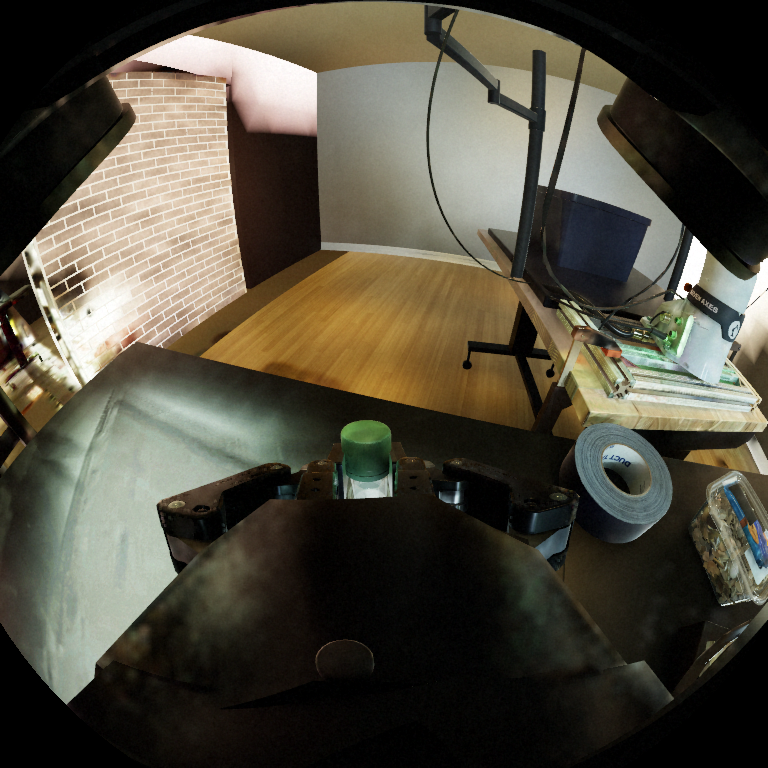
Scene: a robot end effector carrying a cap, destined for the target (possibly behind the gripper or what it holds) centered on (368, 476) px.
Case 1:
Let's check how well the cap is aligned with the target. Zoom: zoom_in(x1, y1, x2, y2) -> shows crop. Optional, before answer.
zoom_in(330, 380, 440, 490)
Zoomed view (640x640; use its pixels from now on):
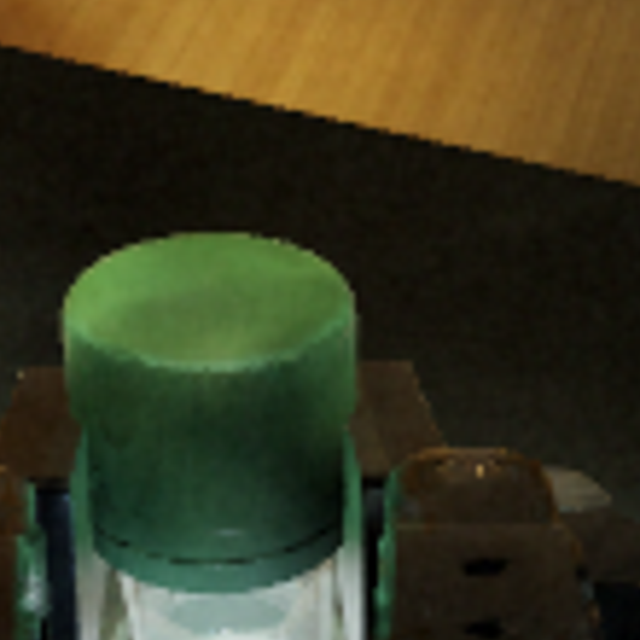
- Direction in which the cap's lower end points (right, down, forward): [0.01, 0.94, 0.35]
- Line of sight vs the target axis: 34°
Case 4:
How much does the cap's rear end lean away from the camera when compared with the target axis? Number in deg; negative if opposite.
19
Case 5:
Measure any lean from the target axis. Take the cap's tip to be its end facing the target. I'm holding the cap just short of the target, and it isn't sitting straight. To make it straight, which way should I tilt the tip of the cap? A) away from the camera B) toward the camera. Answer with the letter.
A
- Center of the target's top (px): (222, 559)
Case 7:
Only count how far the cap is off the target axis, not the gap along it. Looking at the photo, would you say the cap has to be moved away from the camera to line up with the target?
No
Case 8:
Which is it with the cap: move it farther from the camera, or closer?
Move it closer to the camera, 2 mm.
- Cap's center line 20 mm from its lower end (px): (209, 323)
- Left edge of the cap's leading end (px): (81, 517)
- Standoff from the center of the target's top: 5 mm
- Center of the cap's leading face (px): (218, 512)
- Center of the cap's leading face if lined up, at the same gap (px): (220, 526)
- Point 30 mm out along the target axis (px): (210, 354)
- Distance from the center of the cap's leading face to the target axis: 2 mm
